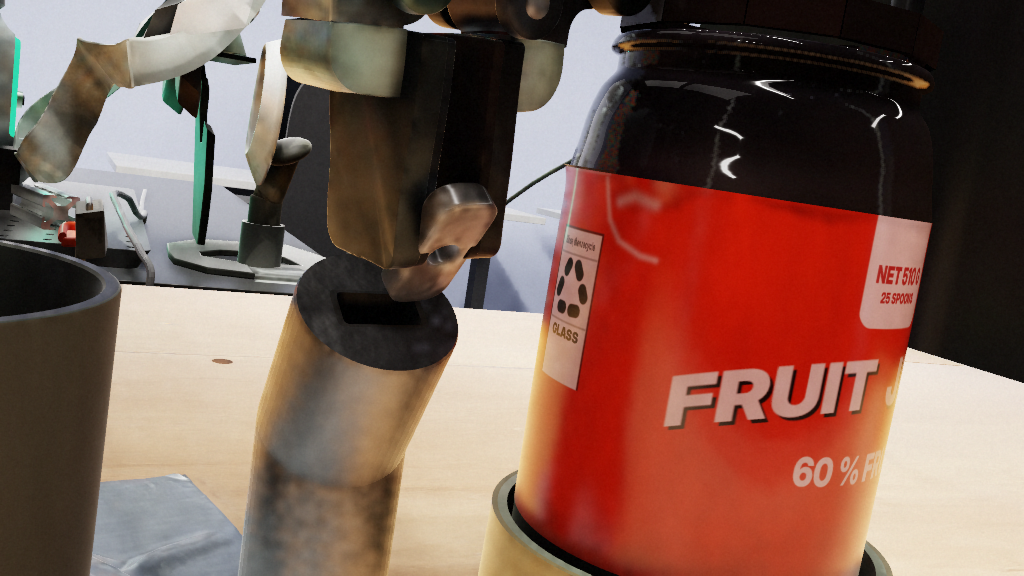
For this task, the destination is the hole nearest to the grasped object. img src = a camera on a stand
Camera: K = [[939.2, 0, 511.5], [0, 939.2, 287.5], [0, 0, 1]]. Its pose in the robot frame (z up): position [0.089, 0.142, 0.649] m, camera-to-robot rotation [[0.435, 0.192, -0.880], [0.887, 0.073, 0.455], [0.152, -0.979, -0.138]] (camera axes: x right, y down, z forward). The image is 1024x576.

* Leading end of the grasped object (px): (407, 291)
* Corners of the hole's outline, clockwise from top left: (335, 292), (411, 294), (423, 325), (344, 323)
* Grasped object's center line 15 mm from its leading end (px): (443, 235)
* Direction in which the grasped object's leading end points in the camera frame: [-0.47, 0.61, 0.64]
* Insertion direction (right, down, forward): [-0.36, 0.72, 0.59]
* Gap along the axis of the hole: 2 mm
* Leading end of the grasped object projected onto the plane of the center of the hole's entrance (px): (403, 300)
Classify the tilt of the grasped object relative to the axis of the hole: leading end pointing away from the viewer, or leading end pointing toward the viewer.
Away
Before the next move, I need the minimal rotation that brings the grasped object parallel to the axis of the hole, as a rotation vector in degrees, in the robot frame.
[4, -8, -2]
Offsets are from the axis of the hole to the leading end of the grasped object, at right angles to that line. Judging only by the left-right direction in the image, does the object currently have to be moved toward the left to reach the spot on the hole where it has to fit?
Yes
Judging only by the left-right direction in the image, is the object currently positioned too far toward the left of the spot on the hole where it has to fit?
No
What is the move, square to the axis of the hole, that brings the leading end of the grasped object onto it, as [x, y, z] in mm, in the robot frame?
[2.1, -4.9, -1.3]
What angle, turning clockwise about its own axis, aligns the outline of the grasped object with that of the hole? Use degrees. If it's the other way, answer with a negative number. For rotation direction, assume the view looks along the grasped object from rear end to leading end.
12
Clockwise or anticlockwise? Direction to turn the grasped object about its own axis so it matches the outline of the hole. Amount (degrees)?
12 degrees clockwise
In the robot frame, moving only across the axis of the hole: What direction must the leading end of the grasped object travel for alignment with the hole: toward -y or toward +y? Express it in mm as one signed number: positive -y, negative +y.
5
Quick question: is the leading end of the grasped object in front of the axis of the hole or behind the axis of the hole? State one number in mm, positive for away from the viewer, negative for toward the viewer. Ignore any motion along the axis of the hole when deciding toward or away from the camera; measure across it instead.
4
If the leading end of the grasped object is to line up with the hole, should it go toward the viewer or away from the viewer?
Toward
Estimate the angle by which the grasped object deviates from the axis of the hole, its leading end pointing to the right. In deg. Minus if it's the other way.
-8
